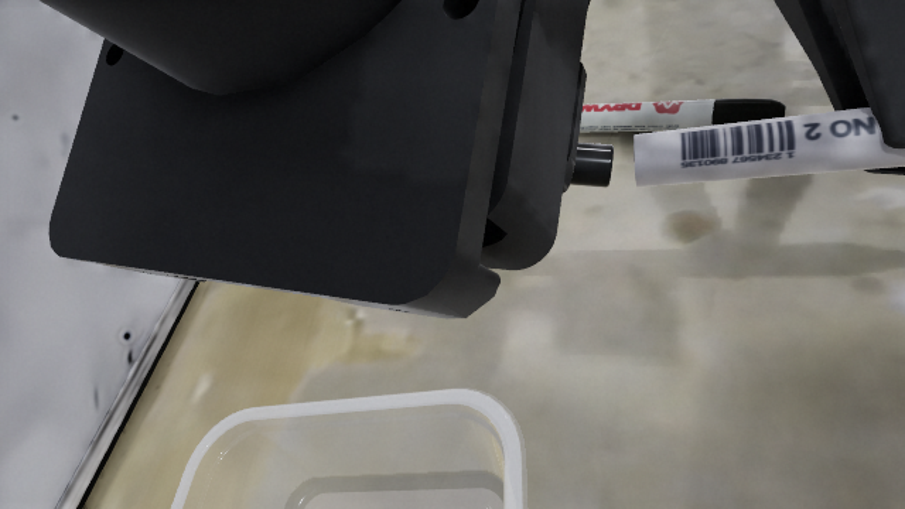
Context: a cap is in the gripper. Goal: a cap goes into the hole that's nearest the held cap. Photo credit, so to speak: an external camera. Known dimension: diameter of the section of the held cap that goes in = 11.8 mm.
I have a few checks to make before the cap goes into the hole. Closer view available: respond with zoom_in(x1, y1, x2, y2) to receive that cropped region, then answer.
zoom_in(540, 100, 690, 250)
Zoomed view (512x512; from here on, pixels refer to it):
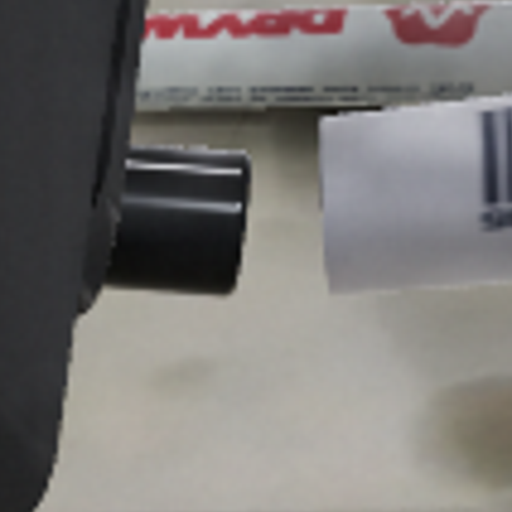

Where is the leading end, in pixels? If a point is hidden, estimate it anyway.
[242, 225]

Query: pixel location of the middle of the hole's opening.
[326, 207]

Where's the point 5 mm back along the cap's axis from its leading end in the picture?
[179, 221]

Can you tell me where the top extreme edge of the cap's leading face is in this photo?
[251, 151]

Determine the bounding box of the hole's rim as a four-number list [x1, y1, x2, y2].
[320, 131, 331, 283]

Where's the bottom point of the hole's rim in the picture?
[329, 285]

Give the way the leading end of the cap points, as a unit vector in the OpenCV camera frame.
[0.97, 0.11, -0.22]

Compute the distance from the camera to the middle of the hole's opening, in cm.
14.9 cm

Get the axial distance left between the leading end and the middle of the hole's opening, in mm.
6.5

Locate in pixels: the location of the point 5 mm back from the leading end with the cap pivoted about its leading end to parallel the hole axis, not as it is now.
[179, 231]

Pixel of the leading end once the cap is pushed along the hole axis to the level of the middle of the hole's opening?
[327, 217]

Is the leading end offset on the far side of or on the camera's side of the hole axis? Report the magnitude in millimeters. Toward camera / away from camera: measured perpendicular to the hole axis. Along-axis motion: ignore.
Hard to tell from this view: somewhere between 10.0 mm to the camera's side and 19.0 mm to the far side. I'd look again from closer, or from another side.

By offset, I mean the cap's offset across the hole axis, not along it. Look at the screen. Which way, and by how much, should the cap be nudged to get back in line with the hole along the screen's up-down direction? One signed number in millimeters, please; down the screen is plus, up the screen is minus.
-0.8 mm

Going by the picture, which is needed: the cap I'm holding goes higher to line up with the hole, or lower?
higher

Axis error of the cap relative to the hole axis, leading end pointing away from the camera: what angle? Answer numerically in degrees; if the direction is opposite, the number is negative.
9

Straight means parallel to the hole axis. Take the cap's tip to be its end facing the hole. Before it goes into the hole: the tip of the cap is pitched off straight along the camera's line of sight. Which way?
Away from the lens

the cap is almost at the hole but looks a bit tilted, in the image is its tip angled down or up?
its tip is angled down.

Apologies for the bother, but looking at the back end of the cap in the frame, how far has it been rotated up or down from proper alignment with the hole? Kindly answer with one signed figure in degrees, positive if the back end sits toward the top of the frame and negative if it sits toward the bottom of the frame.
+10°
